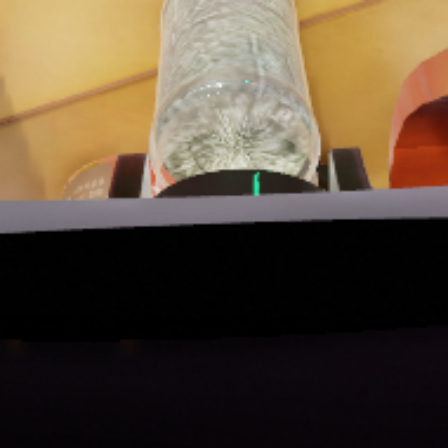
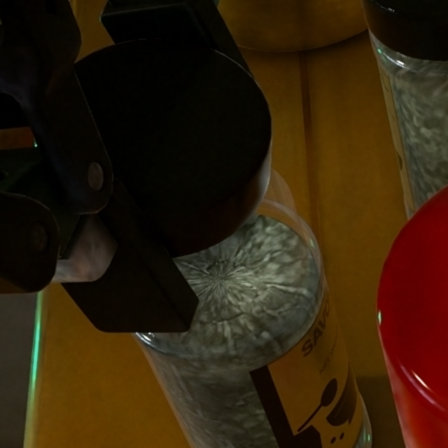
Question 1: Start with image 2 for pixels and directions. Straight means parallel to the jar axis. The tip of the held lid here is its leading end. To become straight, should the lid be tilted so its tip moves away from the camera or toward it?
It should be tilted so its tip moves toward the camera.

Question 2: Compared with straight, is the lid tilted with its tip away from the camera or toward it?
It's tilted with its tip away from the camera.

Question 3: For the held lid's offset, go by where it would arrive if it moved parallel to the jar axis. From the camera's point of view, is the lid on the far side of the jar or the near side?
The far side

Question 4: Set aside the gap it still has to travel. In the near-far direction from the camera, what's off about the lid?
It's too far from the camera.

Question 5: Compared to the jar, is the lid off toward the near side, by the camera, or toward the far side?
Toward the far side, 3 mm.

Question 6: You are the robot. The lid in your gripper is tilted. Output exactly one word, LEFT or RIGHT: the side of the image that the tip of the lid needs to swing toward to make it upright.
RIGHT

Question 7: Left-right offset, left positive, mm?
4 mm

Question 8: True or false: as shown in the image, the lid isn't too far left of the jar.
False

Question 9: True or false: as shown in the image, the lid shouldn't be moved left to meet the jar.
True
